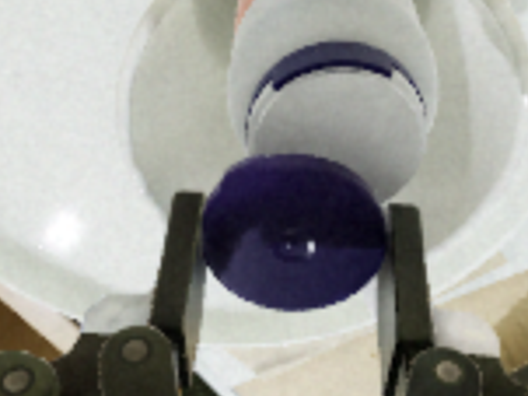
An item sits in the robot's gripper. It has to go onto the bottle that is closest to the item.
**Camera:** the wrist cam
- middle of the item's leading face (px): x=292, y=230
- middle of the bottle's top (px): x=338, y=150
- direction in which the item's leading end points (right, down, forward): [0.03, -0.65, 0.76]
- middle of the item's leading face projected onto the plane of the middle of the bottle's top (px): x=291, y=196
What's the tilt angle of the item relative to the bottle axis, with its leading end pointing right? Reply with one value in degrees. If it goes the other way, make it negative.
2
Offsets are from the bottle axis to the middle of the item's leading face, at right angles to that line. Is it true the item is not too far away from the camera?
No
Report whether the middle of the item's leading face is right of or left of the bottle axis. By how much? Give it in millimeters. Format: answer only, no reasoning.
left, 10.4 mm
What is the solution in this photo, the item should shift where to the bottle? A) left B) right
B
